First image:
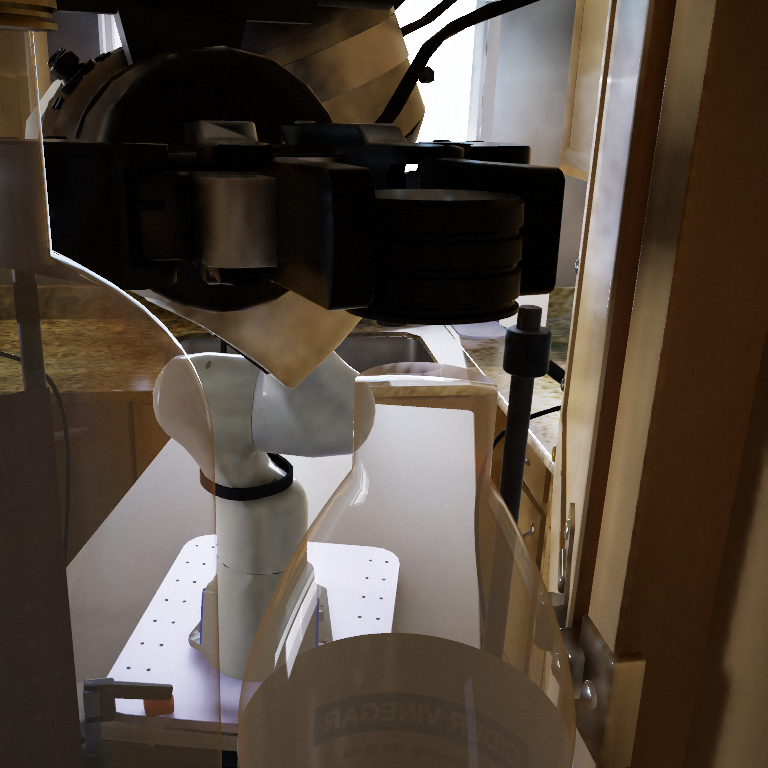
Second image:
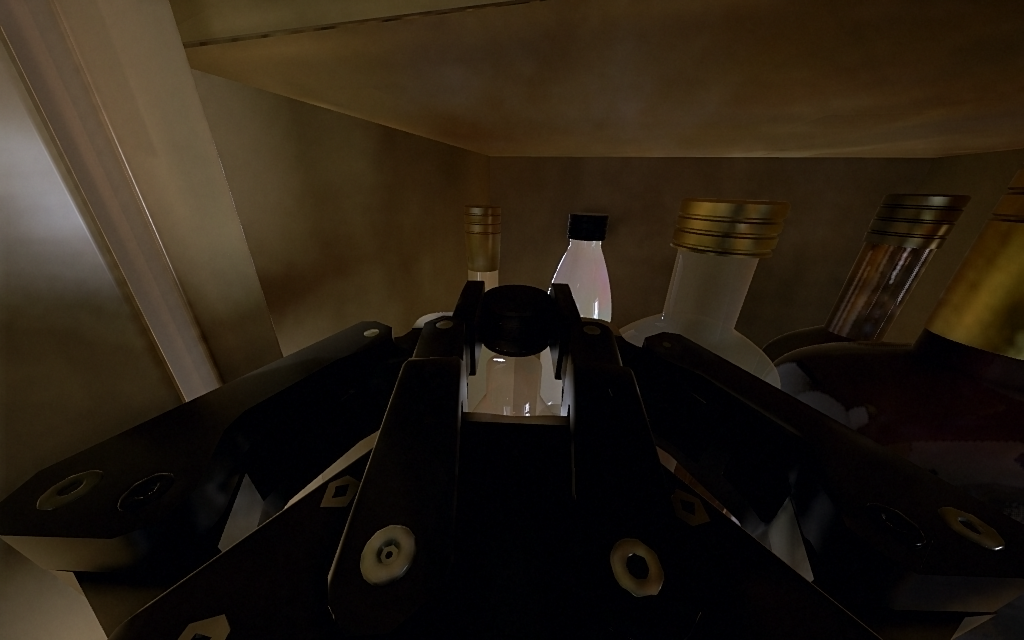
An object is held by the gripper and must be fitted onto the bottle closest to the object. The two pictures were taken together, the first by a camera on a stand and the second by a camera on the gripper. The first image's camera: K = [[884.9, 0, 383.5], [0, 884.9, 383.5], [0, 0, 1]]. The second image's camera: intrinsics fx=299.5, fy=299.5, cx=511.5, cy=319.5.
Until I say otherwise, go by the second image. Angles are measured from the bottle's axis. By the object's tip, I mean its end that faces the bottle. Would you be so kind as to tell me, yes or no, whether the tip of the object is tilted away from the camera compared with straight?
Yes

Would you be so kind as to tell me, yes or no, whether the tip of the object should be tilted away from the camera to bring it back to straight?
No

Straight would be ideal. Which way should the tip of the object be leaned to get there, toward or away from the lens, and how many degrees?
Toward the lens, 4°
